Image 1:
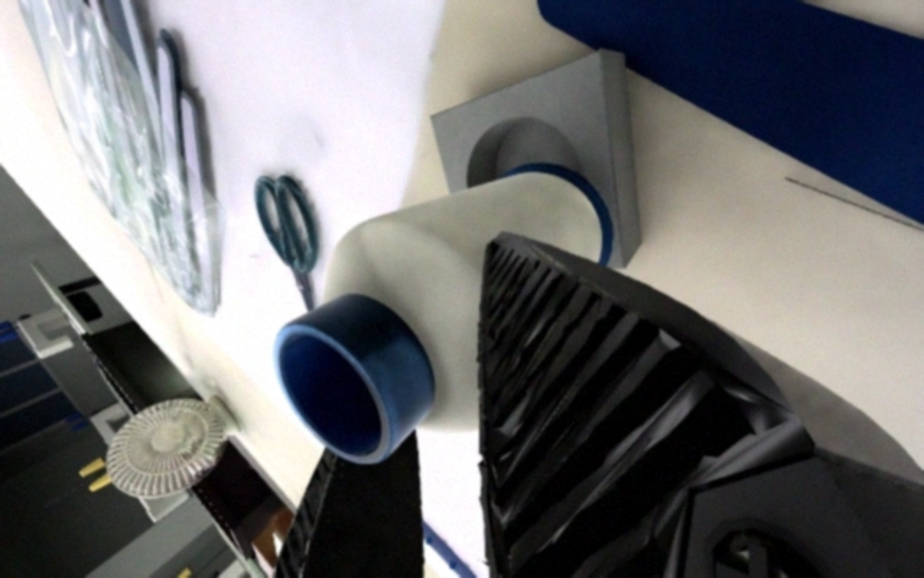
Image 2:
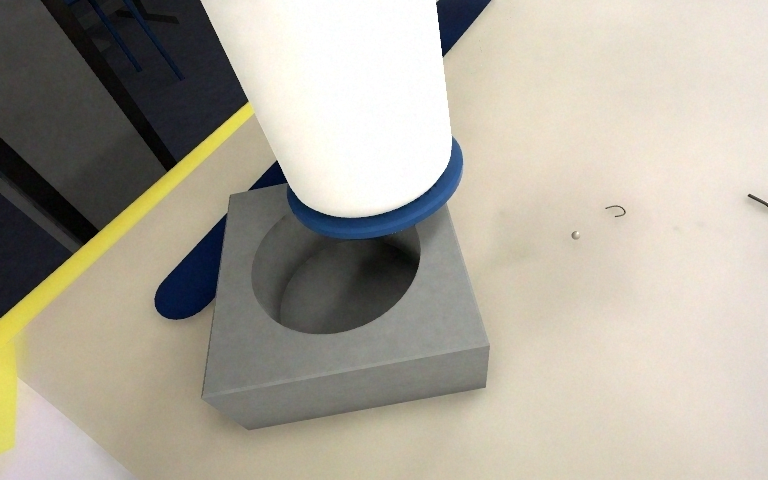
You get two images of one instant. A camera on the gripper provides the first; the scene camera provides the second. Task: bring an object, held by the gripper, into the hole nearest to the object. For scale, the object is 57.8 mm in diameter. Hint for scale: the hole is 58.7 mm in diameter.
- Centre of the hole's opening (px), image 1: (519, 187)
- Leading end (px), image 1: (539, 235)
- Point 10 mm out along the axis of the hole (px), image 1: (509, 191)
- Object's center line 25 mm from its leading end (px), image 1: (517, 253)
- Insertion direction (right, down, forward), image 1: [0.57, -0.41, 0.71]
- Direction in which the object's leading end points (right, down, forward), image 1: [0.49, -0.37, 0.79]
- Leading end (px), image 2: (374, 175)
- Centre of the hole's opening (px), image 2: (334, 254)
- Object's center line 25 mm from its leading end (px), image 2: (354, 107)
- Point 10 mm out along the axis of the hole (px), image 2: (327, 236)
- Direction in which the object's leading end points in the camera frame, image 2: [0.21, 0.68, 0.71]
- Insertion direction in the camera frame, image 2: [0.15, 0.61, 0.78]
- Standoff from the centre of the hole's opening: 18.6 mm
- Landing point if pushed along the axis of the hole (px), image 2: (382, 212)
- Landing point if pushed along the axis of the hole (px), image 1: (556, 223)
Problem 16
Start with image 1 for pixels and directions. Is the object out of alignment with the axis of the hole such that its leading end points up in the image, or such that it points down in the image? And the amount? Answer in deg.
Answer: 0°
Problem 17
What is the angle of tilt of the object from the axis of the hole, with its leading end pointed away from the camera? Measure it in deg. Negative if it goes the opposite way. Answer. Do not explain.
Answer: 6
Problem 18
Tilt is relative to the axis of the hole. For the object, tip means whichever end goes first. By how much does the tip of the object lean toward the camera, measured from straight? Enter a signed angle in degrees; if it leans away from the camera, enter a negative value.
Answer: -6°
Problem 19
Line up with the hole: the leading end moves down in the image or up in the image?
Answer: Up
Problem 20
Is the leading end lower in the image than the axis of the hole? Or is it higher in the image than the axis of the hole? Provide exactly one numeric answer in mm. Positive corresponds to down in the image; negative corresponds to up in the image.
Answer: 22.6
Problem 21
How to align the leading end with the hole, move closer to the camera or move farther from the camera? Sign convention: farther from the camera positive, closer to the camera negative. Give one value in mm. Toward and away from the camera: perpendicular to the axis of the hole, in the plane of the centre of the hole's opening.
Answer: 7.4
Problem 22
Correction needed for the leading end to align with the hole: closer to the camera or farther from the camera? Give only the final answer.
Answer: Farther
